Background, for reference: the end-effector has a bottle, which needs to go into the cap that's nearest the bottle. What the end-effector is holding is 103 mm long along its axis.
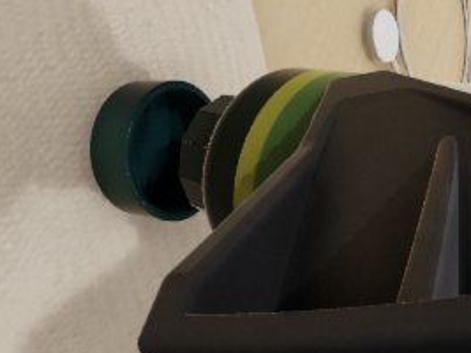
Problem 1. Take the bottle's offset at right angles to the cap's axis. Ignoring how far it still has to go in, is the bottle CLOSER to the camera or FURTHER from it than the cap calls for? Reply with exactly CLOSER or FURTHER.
FURTHER
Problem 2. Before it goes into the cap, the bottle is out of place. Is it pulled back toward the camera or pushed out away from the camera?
Pushed out
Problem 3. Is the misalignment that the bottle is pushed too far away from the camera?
Yes
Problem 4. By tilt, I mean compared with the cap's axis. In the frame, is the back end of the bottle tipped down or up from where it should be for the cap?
down
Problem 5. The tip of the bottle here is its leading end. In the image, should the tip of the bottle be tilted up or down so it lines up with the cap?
down
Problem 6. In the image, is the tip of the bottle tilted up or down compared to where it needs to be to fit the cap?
up
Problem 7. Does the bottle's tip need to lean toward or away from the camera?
It needs to lean toward the camera.
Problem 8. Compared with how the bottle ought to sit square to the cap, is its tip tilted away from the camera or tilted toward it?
Away from the camera
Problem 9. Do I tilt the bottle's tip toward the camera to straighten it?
Yes.
